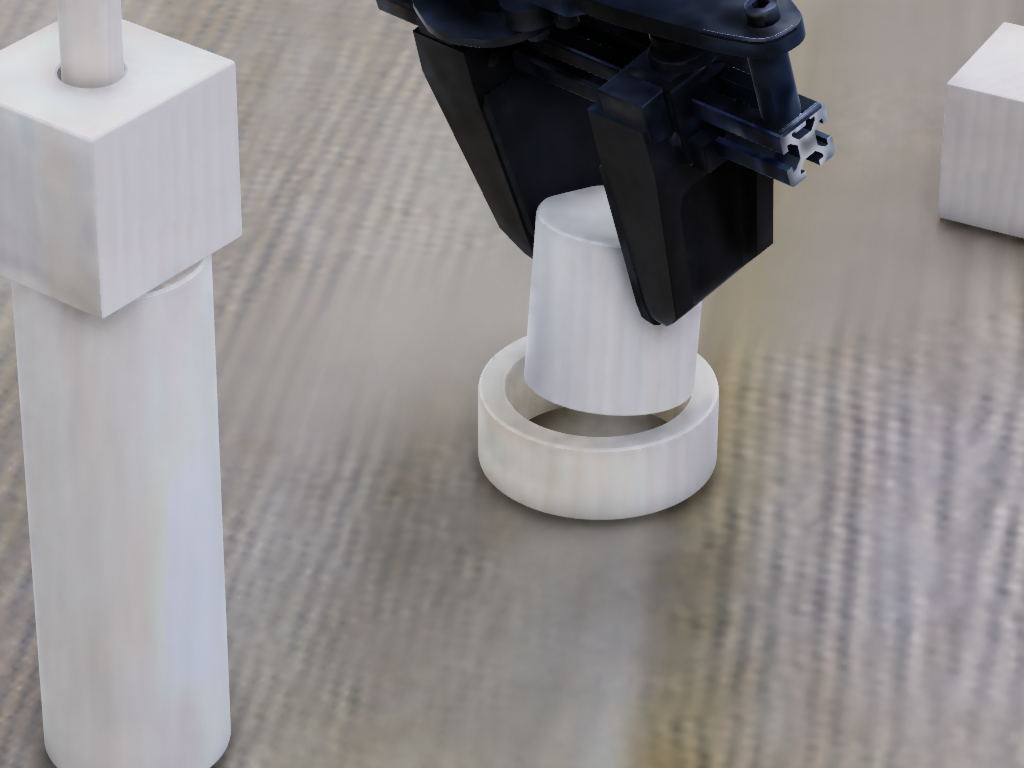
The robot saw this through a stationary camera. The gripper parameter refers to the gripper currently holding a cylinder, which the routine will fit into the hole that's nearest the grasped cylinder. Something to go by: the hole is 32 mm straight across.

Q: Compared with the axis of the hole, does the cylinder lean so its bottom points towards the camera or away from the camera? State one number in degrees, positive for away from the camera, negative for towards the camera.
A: -9

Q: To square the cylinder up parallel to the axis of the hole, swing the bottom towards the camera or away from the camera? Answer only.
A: Away

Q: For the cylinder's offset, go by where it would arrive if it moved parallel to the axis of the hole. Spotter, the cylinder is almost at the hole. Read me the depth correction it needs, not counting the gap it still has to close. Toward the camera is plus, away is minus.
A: -6.5 mm

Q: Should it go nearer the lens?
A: No

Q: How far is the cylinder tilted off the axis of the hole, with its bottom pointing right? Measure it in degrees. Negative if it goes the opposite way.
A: -4

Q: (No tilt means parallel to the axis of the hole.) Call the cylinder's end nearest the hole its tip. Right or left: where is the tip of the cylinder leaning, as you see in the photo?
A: left

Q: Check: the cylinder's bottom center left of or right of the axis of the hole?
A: Right

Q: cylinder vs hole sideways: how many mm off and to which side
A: 1.8 mm, right

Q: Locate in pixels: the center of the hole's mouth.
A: (598, 384)

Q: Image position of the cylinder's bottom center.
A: (608, 382)

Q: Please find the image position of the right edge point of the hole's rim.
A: (693, 385)

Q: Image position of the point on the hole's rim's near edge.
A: (597, 435)

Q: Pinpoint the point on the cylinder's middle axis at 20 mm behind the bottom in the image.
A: (618, 274)

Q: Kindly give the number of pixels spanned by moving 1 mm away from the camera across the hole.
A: 3.1

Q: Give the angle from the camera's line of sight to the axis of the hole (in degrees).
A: 58°

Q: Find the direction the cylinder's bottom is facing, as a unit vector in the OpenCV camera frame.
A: [-0.07, 0.92, 0.39]

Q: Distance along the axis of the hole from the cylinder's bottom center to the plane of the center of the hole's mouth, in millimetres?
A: 4.5 mm

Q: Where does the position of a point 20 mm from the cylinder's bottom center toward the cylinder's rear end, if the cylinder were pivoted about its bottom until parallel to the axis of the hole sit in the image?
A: (610, 281)

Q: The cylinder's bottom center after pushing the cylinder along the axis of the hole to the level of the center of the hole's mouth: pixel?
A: (608, 404)
